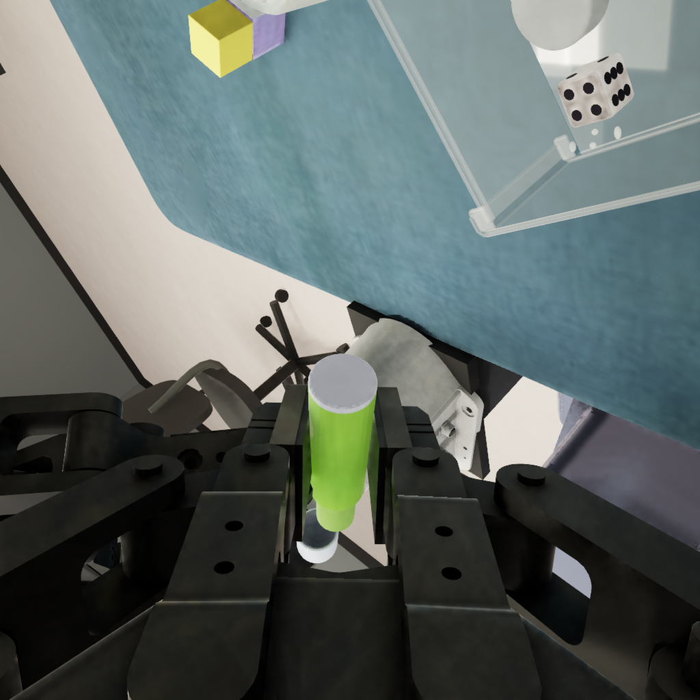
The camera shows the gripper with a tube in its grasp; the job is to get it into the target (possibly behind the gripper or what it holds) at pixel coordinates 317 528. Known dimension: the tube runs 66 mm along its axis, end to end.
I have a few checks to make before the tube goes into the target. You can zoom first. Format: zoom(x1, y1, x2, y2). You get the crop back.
zoom(210, 450, 420, 660)
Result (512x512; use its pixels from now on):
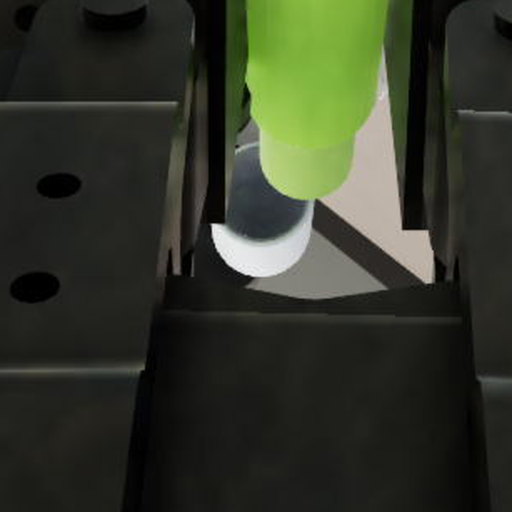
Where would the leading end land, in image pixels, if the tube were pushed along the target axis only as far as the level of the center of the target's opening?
[300, 221]
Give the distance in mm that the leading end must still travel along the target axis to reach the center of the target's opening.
Can't tell exactly when looking along the axis: about 19 to 42 mm. A side view would settle it.
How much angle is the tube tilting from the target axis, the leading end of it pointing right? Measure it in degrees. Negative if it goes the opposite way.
0.2
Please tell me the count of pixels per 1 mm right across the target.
7.2
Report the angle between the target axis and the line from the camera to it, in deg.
14.8°
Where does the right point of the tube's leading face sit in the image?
[353, 156]
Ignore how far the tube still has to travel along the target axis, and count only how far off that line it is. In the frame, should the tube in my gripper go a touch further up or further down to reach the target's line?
up
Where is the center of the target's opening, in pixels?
[261, 193]
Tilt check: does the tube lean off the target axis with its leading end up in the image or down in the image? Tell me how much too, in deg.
down, 8.3°
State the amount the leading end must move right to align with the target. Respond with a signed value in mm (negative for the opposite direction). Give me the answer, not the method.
-5.4
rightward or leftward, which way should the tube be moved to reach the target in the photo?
leftward
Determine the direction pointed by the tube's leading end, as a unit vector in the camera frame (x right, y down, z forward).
[-0.04, 0.63, 0.78]
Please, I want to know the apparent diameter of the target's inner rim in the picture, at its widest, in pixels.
92 px
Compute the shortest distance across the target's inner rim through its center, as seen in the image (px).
89 px
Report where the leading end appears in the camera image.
[306, 155]
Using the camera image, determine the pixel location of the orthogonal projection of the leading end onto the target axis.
[262, 123]
